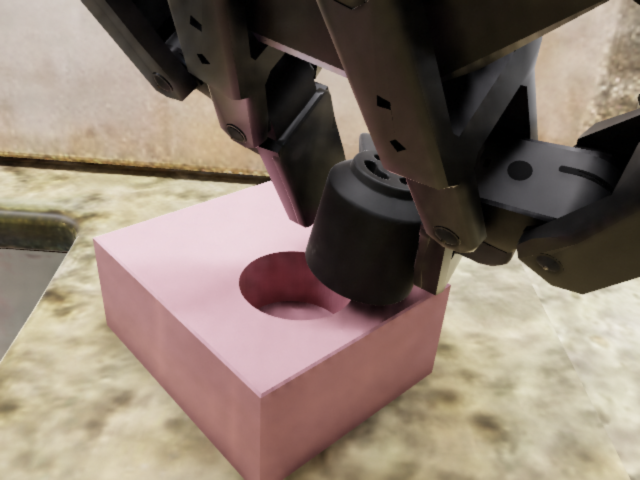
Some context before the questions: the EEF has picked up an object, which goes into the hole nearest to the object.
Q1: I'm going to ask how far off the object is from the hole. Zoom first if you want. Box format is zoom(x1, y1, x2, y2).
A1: zoom(170, 70, 540, 440)
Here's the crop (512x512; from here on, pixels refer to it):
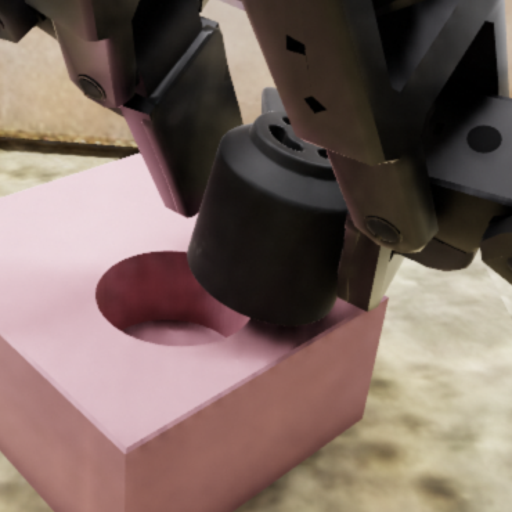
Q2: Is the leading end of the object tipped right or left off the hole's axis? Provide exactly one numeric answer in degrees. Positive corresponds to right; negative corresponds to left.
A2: -11
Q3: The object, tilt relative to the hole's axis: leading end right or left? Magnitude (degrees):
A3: 11° left
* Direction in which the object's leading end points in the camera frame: [-0.25, 0.81, 0.53]
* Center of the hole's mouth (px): (175, 294)
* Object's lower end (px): (261, 273)
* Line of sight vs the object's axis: 57°
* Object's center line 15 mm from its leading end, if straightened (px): (268, 208)
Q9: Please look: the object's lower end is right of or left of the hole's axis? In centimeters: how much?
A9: 1.7 cm right
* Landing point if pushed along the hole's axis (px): (259, 293)
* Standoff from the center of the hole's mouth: 0.5 cm
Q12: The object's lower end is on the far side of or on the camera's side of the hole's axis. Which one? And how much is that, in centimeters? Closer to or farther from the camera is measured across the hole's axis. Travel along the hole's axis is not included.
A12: 0.3 cm to the far side
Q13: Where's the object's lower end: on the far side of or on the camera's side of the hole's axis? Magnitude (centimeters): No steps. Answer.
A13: 0.3 cm to the far side
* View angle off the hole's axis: 54°
